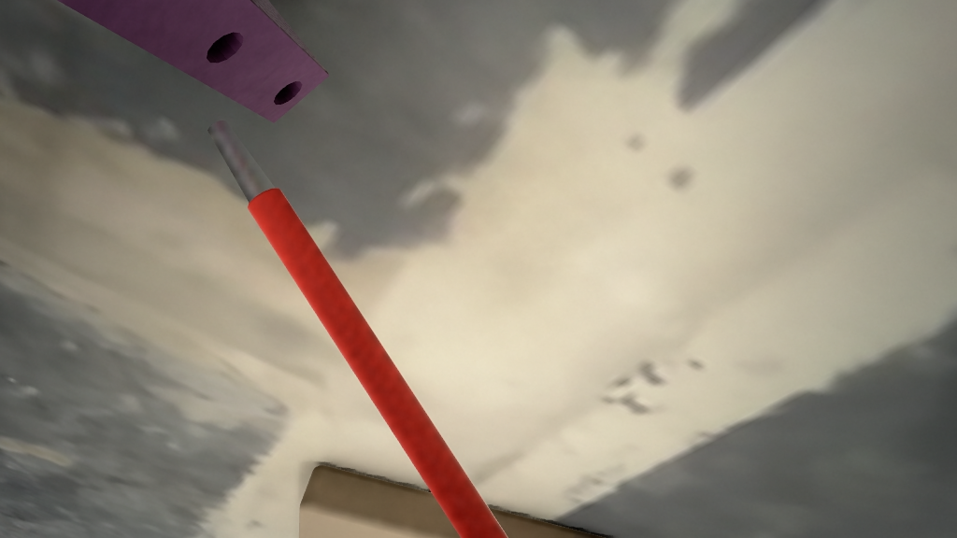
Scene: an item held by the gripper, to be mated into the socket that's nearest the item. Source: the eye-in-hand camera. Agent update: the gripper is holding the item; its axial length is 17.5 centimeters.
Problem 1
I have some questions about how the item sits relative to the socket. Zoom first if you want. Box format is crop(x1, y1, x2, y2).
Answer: crop(10, 0, 370, 360)
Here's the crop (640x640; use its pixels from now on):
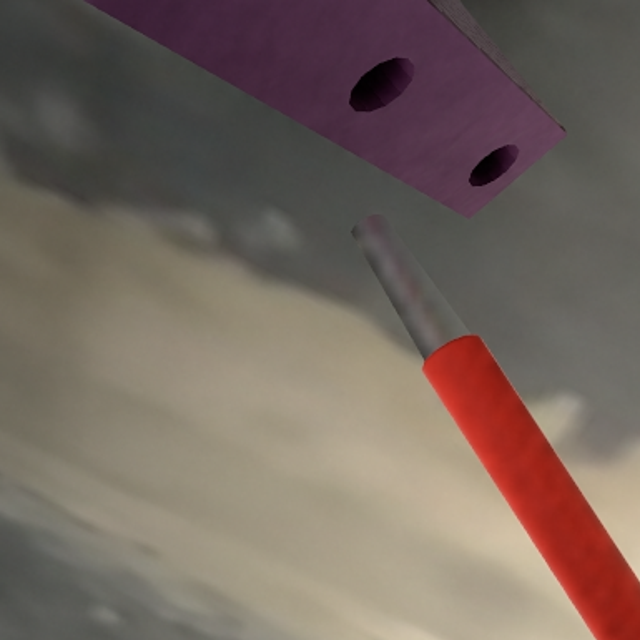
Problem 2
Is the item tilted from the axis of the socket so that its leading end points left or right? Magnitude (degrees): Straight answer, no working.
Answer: 6 degrees right
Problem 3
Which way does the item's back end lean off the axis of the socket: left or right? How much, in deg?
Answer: 6 degrees left
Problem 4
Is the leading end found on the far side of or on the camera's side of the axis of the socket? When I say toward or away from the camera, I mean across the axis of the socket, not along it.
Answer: camera's side
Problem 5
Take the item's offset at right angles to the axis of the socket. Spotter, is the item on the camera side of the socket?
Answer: Yes
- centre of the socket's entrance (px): (382, 85)
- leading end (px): (367, 224)
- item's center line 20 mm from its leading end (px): (486, 407)
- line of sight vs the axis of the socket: 62 degrees
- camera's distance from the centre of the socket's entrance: 13.5 cm
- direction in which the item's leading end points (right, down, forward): [-0.56, -0.83, 0.09]
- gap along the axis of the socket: 12.1 mm
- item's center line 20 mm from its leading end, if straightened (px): (505, 395)
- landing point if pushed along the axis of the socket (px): (285, 122)
